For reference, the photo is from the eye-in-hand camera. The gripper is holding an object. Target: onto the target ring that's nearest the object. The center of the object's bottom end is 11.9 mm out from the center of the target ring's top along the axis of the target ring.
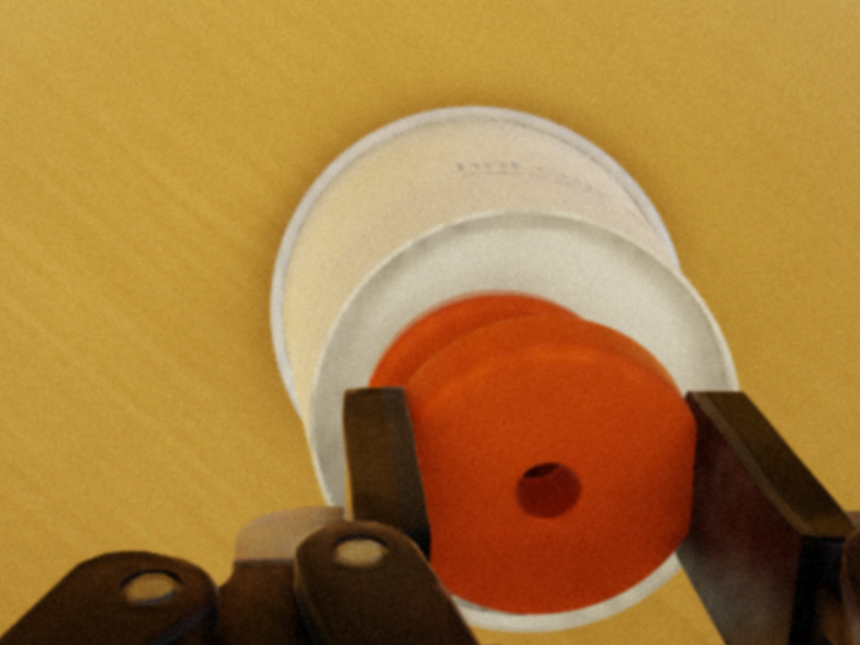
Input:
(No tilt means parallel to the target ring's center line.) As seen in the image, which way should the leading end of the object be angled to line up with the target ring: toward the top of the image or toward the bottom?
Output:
bottom
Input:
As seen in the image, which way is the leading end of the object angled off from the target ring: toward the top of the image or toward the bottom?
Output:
top
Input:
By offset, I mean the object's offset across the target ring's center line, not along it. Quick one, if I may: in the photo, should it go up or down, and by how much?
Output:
Down, 2 mm
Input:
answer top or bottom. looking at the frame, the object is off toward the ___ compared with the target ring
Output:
top
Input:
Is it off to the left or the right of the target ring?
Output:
right
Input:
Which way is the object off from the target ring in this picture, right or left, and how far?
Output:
Right, 3 mm
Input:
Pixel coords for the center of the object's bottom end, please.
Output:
(533, 446)
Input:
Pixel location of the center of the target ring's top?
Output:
(502, 437)
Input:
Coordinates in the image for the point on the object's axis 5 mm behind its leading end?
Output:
(540, 468)
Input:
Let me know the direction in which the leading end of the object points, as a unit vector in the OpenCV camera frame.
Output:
[-0.01, -0.40, 0.92]
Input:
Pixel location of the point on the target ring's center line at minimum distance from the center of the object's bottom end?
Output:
(510, 459)
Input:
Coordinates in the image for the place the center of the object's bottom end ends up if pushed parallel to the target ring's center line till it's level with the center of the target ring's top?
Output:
(524, 425)
